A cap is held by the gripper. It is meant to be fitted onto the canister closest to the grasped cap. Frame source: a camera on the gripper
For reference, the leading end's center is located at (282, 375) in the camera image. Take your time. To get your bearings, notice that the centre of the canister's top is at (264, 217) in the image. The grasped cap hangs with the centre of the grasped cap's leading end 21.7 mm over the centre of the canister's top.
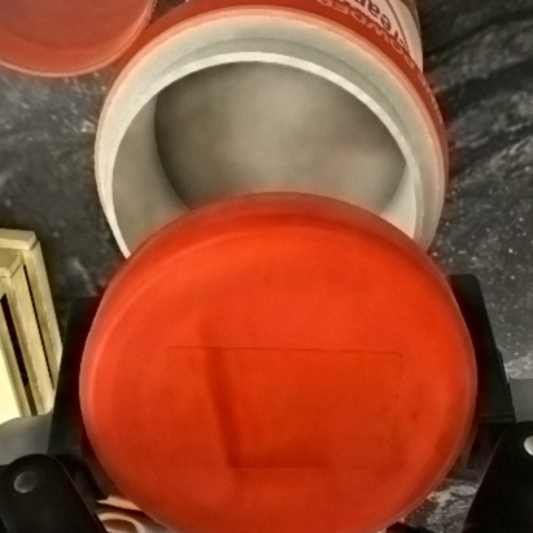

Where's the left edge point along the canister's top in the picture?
(102, 185)
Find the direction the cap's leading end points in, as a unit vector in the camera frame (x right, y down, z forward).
[-0.08, -0.49, 0.87]
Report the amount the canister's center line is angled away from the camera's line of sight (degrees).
30°
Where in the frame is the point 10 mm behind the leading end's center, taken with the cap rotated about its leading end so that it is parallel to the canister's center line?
(277, 410)
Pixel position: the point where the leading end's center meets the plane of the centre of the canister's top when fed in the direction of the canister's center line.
(291, 310)
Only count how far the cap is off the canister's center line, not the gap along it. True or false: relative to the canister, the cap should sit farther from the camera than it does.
False
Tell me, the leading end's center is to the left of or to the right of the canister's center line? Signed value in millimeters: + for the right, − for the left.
9
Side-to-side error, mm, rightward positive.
9 mm
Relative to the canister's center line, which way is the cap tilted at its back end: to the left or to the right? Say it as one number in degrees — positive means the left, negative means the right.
-4
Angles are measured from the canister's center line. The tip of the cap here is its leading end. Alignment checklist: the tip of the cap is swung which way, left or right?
left
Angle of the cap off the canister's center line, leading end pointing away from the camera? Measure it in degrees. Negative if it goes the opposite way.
12
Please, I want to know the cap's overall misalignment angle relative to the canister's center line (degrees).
13°
